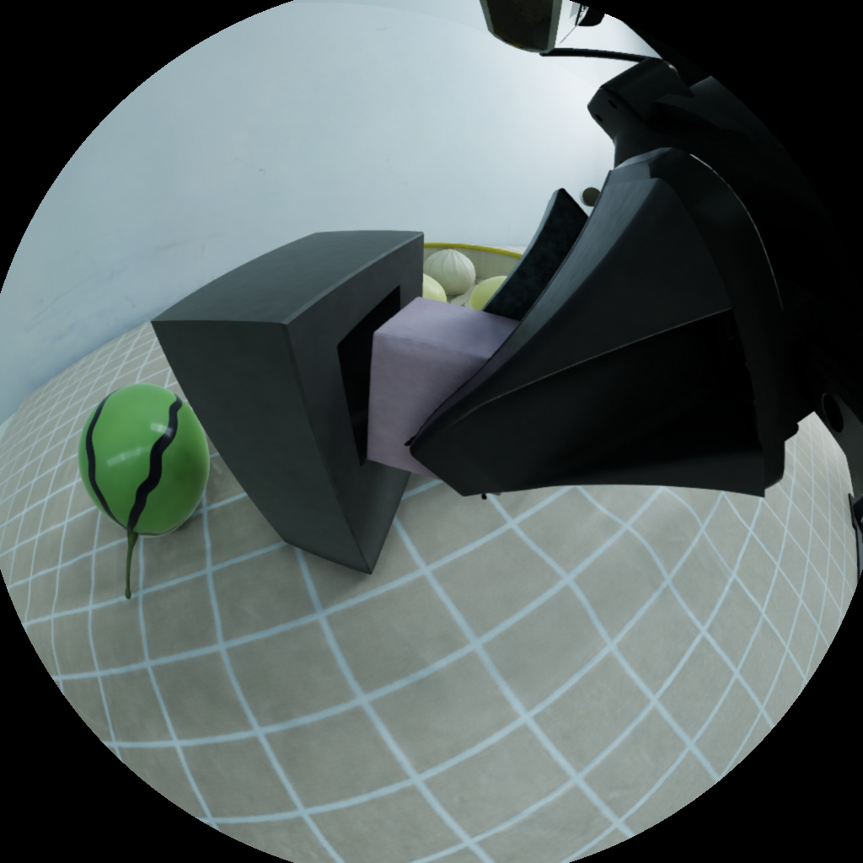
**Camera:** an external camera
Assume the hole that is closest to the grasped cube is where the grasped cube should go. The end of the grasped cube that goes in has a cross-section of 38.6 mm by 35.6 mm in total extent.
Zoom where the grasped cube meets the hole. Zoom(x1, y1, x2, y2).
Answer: zoom(210, 230, 560, 580)
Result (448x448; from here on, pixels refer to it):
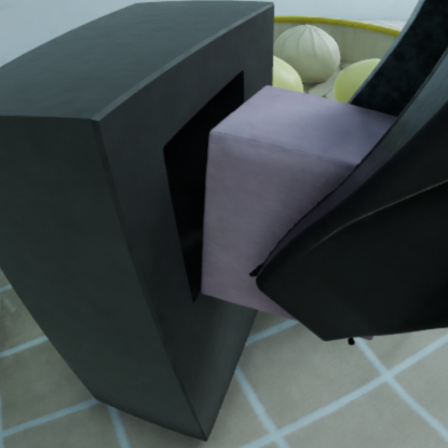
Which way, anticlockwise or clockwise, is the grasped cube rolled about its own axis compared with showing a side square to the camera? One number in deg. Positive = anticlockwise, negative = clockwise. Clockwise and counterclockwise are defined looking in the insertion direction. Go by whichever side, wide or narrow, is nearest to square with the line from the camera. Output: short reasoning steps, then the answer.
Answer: Across its leading end, its midline runs from x=226, y=250 to x=238, y=101
Square to the camera, that would run from x=213, y=265 to x=251, y=101
So it's rolled about 30° anticlockwise
Final answer: 30
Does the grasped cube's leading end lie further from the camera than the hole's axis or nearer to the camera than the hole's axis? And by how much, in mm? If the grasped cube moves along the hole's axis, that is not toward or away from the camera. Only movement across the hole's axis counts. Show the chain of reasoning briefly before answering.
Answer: Leading end at x=231, y=183, hole at x=216, y=184
Gap along the axis ≈ 2.2 mm
Pushed straight in, it lands at x=222, y=181
Its miss has a component of 4.6 px further from the camera
Scale that way ≈ 1.55 px/mm
Offset = 4.6 / 1.55 = 3.0 mm
Final answer: Further, 3.0 mm
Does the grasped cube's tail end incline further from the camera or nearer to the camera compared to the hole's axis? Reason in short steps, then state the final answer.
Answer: If it were straight, the grasped cube would be seen about 71° from end-on
It's seen about 75° from end-on
Its tail end leans 75 - 71 = 4° further from the camera, so its leading end points nearer to the camera
Final answer: Further
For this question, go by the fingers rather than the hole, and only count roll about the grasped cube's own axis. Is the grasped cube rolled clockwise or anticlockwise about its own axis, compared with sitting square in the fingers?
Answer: Clockwise
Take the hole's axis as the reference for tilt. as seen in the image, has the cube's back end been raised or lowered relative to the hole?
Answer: it's been lowered.
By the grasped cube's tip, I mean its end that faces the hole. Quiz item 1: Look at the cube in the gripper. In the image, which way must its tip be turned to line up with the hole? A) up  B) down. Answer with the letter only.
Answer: B
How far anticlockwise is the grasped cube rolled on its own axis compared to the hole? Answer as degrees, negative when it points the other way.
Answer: -8
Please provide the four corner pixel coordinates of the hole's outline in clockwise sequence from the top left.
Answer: x=162, y=147, x=243, y=69, x=247, y=204, x=193, y=305
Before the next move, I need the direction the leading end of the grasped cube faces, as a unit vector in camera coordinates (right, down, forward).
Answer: [-0.96, -0.25, 0.09]
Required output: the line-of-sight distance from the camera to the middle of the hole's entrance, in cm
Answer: 8.8 cm
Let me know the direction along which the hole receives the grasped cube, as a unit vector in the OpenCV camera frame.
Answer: [-0.96, -0.21, 0.16]
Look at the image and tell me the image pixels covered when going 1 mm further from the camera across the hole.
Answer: 1.6
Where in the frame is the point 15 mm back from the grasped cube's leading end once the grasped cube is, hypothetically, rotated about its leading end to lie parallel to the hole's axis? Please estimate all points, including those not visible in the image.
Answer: x=296, y=195
